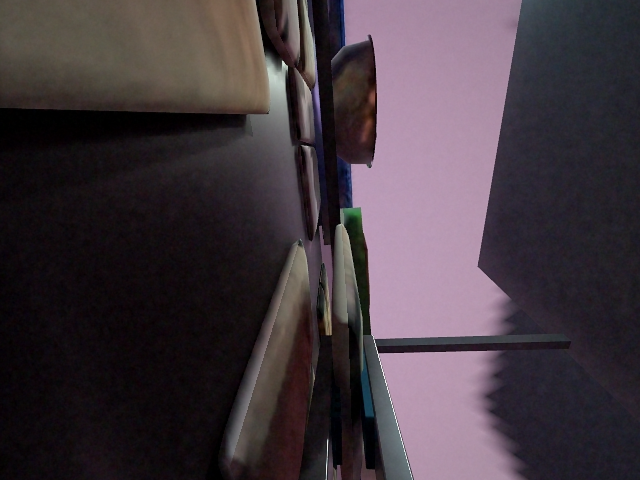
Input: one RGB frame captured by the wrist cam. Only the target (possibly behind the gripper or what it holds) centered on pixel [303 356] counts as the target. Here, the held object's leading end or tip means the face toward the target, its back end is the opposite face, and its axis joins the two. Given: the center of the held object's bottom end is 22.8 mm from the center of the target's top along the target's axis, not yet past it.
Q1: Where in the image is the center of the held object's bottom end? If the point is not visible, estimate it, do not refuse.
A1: (335, 309)

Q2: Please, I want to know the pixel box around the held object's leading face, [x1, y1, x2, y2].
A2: [329, 228, 338, 471]

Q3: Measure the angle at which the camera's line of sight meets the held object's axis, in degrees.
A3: 88

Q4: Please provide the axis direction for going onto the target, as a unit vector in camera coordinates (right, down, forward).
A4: [-0.99, 0.06, 0.08]

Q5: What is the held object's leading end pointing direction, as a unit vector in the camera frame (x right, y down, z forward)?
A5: [-1.00, 0.04, 0.08]

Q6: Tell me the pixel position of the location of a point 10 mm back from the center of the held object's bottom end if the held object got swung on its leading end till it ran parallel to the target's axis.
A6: (349, 308)

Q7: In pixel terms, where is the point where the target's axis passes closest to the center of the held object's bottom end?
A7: (337, 355)

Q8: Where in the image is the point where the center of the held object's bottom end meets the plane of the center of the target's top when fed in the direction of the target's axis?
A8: (303, 310)

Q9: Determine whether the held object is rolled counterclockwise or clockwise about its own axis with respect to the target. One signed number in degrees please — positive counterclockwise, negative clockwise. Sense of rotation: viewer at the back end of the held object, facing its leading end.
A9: -6

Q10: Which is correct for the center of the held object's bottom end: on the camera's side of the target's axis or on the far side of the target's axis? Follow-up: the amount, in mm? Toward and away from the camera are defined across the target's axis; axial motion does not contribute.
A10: Hard to tell from this view: somewhere between 2.0 mm to the camera's side and 14.0 mm to the far side. A closer look or another angle would help.

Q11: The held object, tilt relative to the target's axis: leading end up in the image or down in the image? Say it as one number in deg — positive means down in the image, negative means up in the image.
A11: -1

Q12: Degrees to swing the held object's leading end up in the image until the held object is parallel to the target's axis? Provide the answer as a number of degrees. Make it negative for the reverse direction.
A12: -1

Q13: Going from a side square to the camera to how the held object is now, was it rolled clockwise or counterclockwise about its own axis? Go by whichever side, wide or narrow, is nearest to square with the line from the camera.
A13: counterclockwise

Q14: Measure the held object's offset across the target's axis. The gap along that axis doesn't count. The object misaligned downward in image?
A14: No
